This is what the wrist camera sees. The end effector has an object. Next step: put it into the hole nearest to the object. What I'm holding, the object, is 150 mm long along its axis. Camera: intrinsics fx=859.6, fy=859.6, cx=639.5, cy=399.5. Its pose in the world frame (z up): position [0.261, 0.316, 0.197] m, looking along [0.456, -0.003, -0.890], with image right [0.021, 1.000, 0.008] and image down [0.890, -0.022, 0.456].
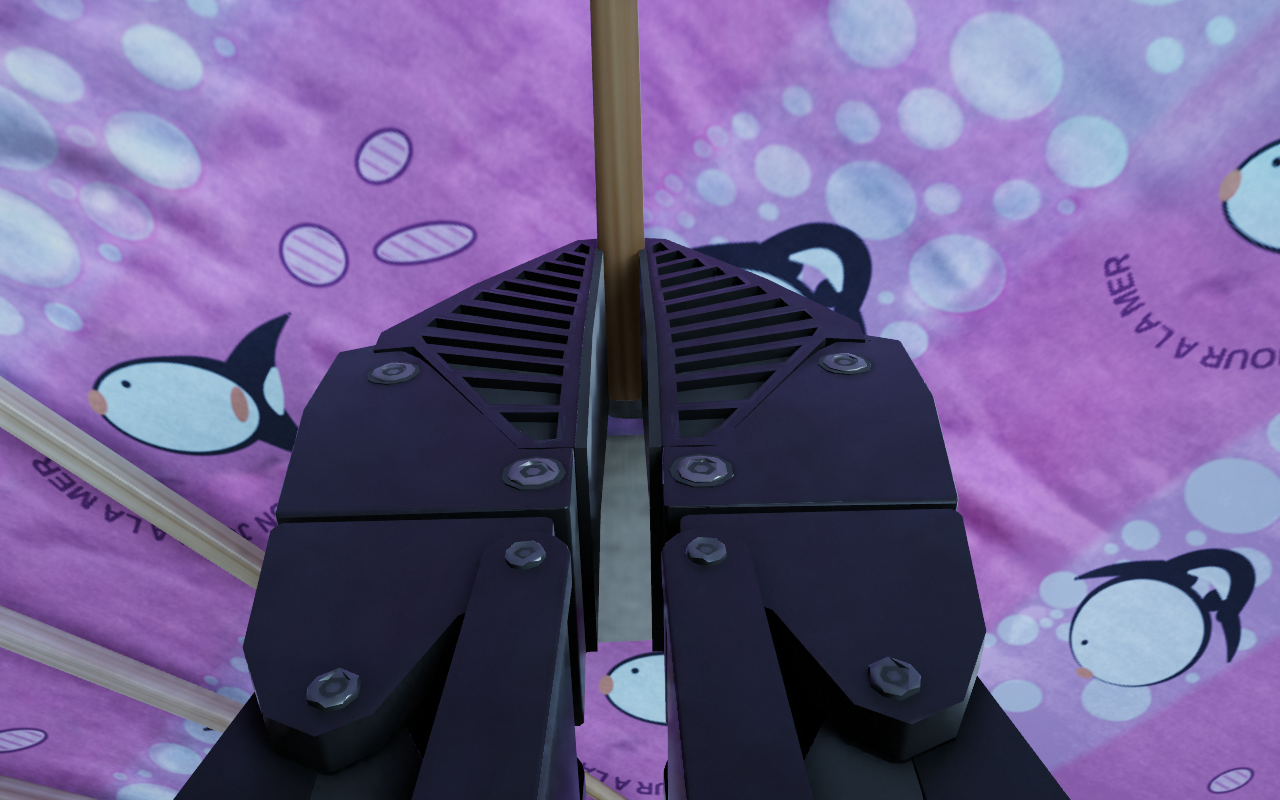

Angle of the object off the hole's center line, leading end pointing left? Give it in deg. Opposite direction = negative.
0.2

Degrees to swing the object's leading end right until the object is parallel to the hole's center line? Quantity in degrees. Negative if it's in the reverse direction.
0.2

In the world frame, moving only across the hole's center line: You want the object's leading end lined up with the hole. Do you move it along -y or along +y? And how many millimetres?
+y, 1.7 mm

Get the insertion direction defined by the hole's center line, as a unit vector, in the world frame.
[1.00, 0.00, 0.00]

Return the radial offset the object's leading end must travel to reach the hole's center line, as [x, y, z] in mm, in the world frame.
[0.0, 1.7, -1.8]

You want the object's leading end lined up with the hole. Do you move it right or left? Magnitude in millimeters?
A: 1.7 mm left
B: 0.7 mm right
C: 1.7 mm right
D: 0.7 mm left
C

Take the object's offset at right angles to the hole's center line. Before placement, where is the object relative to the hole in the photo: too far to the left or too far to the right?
It's too far to the left.

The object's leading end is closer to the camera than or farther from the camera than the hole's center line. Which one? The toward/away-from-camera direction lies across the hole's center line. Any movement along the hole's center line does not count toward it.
closer

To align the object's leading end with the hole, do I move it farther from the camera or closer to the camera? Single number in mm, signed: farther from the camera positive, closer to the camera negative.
1.7
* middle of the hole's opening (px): (635, 407)
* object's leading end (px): (625, 396)
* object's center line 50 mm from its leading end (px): (616, 80)
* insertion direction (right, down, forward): [0.02, 0.89, 0.46]
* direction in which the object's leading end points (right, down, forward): [0.02, 0.90, 0.44]
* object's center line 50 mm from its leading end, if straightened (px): (615, 80)
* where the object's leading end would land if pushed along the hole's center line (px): (625, 412)
